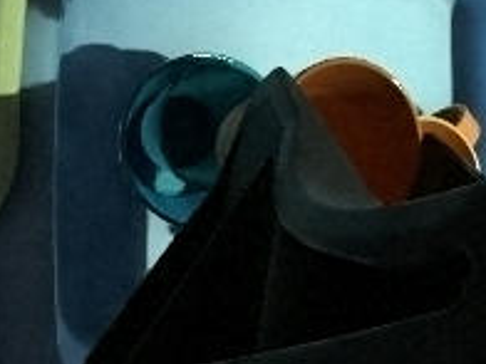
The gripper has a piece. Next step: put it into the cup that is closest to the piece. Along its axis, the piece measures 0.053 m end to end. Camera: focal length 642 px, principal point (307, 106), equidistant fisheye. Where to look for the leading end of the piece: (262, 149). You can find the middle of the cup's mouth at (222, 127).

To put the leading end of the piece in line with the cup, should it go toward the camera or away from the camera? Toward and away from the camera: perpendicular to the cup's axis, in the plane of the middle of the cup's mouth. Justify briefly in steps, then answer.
Leading end at (262, 149), cup at (222, 127)
Gap along the axis ≈ 6.9 mm
Pushed straight in, it lands at (253, 149)
Its miss has a component of 30.3 px away from the camera
Scale that way ≈ 3.04 px/mm
Offset = 30.3 / 3.04 = 10.0 mm
Final answer: toward
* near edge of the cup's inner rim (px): (161, 129)
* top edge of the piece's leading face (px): (259, 98)
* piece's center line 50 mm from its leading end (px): (346, 145)
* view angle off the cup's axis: 19°
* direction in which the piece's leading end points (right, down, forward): [-0.45, 0.07, 0.89]
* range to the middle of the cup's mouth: 19.7 cm
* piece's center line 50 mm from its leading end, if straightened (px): (344, 148)
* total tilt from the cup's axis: 1°
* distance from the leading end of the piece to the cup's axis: 12.3 mm
